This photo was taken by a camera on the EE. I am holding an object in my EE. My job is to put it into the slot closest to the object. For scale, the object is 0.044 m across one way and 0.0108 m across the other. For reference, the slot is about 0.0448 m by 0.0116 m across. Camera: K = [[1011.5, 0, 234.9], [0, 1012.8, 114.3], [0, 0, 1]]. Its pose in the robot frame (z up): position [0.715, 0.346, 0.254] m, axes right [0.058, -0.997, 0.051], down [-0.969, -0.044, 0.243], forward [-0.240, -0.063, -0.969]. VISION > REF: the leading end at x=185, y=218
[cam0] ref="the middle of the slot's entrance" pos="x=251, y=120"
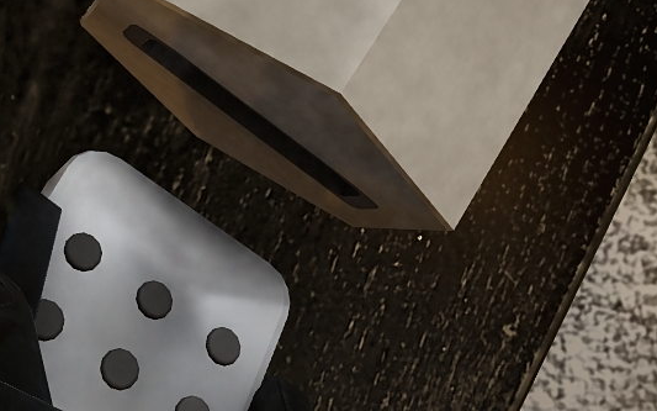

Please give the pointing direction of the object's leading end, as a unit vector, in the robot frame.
[0.56, -0.37, -0.74]

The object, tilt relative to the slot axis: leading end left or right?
left

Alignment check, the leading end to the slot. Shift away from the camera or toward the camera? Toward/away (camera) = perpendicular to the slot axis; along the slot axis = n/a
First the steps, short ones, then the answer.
Leading end at x=185, y=218, slot at x=251, y=120
Gap along the axis ≈ 20.4 mm
Pushed straight in, it lands at x=252, y=118
Its miss has a component of 2.8 px toward the camera
Scale that way ≈ 1.45 px/mm
Offset = 2.8 / 1.45 = 1.9 mm
So: away

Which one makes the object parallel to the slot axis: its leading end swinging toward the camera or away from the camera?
toward

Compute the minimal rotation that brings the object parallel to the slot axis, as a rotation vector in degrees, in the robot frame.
[-14, -20, -1]

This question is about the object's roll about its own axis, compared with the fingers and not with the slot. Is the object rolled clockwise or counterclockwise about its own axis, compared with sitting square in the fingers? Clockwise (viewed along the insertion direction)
counterclockwise
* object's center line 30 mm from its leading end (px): x=105, y=376
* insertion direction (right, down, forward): [0.54, -0.80, 0.24]
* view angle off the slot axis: 76°
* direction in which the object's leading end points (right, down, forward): [0.36, -0.71, 0.61]
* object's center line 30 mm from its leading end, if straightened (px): x=79, y=376
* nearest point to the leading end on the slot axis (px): x=185, y=220
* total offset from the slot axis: 1.9 mm
